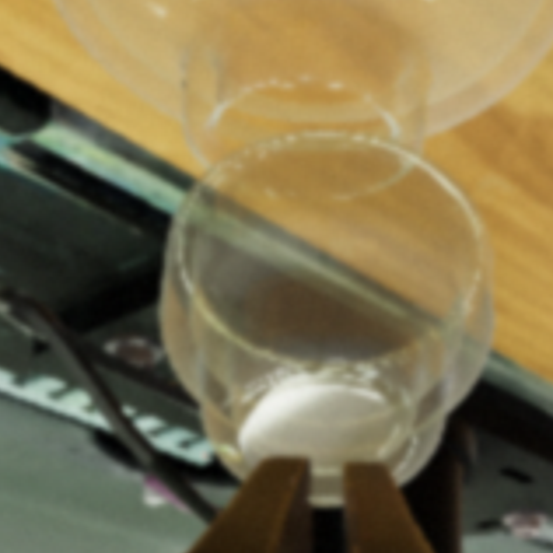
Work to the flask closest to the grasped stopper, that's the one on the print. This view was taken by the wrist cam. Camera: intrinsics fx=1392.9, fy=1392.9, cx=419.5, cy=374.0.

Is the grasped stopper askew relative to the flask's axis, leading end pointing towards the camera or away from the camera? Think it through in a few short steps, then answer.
If it were straight, the grasped stopper would be seen about 61° from end-on
It's seen about 39° from end-on
Its tail end leans 61 - 39 = 22° towards the camera, so its leading end points away from the camera
=> Away
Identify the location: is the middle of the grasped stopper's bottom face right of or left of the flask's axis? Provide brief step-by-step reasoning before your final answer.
Leading end at (330, 260), flask at (304, 146)
Gap along the axis ≈ 17.1 mm
Pushed straight on, it lands at (335, 140)
Its miss has a component of 31.0 px right
Scale that way ≈ 7.95 px/mm
Offset = 31.0 / 7.95 = 3.9 mm
=> Right
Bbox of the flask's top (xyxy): [187, 77, 420, 206]
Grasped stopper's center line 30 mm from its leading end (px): (322, 440)
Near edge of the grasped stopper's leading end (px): (338, 124)
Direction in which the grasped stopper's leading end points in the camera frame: [-0.02, -0.69, 0.72]
